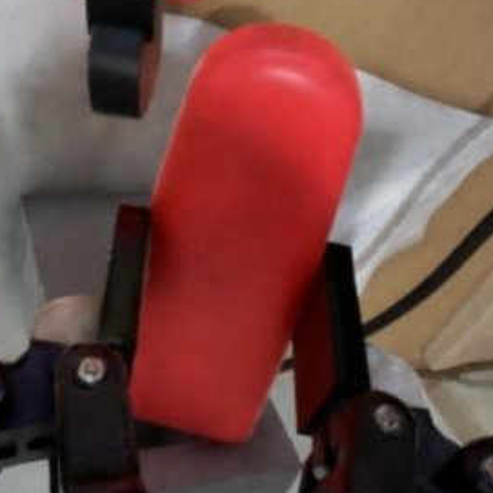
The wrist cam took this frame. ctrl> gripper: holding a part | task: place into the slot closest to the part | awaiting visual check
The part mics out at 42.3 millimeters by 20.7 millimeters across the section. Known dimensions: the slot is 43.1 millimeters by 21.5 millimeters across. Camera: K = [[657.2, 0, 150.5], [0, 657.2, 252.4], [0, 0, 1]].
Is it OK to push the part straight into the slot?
No. Turn the part 28° counterclockwise, as seen from its tail end. Then push it straight in.
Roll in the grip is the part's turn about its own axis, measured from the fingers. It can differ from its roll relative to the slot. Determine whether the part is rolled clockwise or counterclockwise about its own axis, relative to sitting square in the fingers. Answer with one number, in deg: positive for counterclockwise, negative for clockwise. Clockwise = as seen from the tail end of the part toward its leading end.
-8
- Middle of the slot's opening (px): [177, 409]
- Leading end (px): [180, 399]
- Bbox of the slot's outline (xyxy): [100, 374, 250, 448]
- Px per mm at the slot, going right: 3.5
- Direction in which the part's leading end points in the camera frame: [-0.16, 0.76, 0.63]
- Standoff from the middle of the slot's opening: 5 mm
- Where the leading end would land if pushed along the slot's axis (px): [176, 409]
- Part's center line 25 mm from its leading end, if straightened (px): [200, 340]
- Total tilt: 1°
